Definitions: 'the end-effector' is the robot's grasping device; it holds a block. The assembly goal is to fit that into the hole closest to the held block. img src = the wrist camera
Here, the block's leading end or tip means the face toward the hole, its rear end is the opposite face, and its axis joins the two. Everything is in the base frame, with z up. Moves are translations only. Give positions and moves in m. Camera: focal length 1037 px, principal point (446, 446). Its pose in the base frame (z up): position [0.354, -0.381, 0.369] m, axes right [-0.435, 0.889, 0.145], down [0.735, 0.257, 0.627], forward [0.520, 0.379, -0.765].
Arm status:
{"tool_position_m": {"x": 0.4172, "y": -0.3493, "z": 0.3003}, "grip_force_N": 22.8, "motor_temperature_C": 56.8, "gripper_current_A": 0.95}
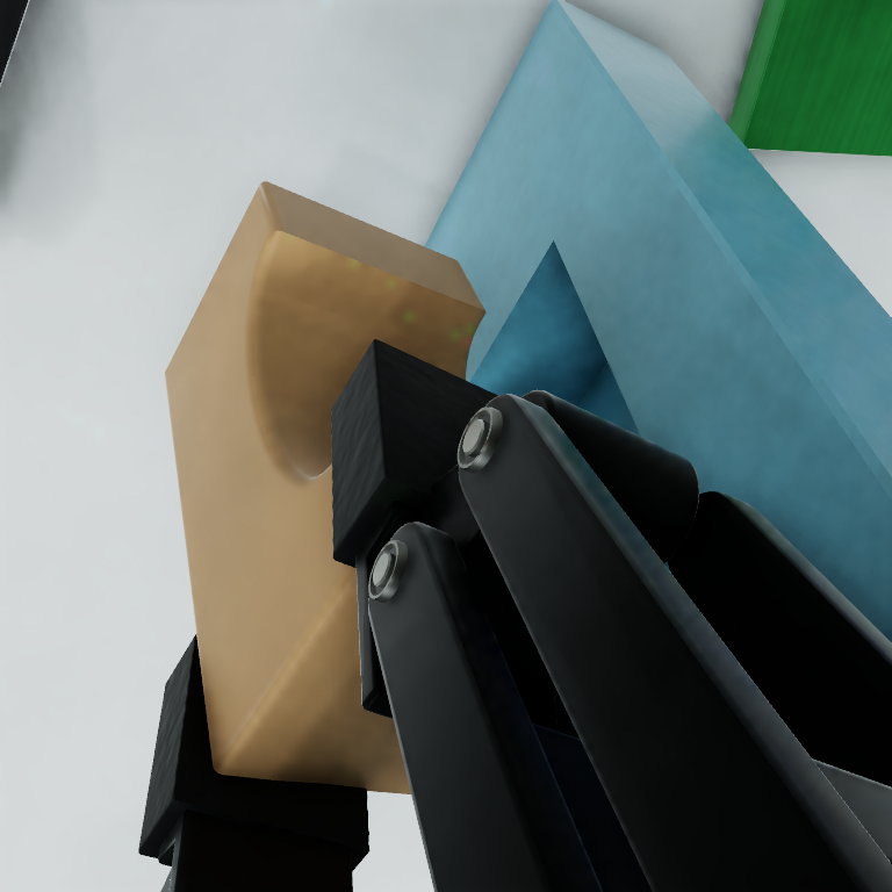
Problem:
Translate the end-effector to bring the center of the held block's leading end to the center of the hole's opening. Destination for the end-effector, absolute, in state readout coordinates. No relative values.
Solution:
{"x": 0.4115, "y": -0.3424, "z": 0.3006}
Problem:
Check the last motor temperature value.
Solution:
56.8 C
